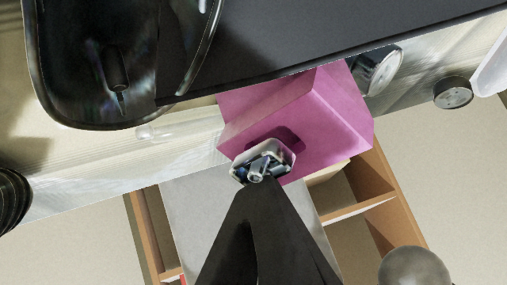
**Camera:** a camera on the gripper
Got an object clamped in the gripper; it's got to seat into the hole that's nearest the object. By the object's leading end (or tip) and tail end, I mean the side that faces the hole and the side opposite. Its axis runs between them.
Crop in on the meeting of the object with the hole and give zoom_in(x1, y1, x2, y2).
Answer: zoom_in(210, 70, 340, 200)
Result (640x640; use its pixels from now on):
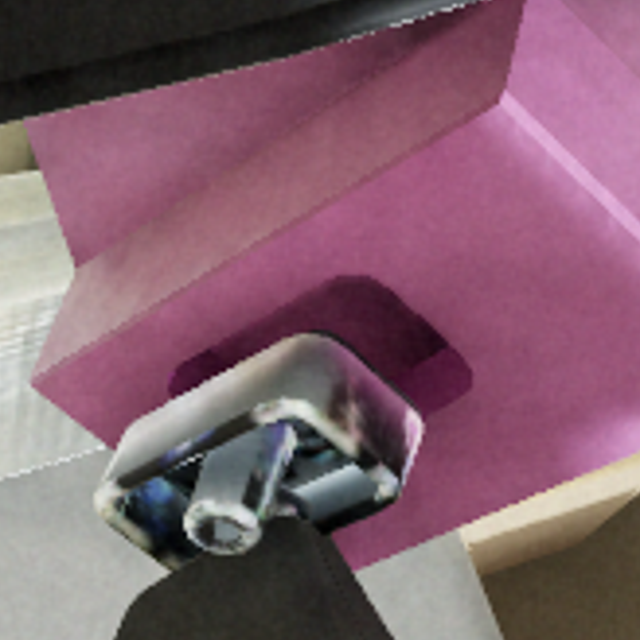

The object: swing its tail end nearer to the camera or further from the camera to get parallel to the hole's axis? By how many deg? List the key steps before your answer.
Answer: Leading end at [270, 421]
10 mm back along its center line: [235, 547]
If it were straight, that would be at [232, 545]
The difference has a component of 0.7 px further from the camera
At about 9.91 px/mm, that's 0.7 / 9.91 = 0.1 mm
Its tail end leans asin(0.1 / 10) = 1° that way, so its leading end points nearer to the camera
=> Nearer, 1°

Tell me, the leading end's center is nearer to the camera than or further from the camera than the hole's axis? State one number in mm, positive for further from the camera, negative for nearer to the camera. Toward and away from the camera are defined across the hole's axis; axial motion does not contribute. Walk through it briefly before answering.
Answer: Leading end at [270, 421], hole at [317, 383]
Gap along the axis ≈ 6.3 mm
Pushed straight in, it lands at [292, 349]
Its miss has a component of 25.2 px nearer to the camera
Scale that way ≈ 10.16 px/mm
Offset = 25.2 / 10.16 = 2.5 mm
=> -2.5

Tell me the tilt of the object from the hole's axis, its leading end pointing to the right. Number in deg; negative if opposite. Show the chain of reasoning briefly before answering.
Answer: Leading end at [270, 421]
10 mm back along its center line: [235, 547]
If it were straight, that would be at [232, 545]
The difference has a component of 4.1 px to the right
At about 16.99 px/mm, that's 4.1 / 16.99 = 0.2 mm
Its tail end leans asin(0.2 / 10) = 1° that way, so its leading end points to the left
=> -1

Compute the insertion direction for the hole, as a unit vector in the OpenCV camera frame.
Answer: [0.24, -0.71, 0.66]

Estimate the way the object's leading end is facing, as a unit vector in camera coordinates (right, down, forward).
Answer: [0.22, -0.73, 0.65]
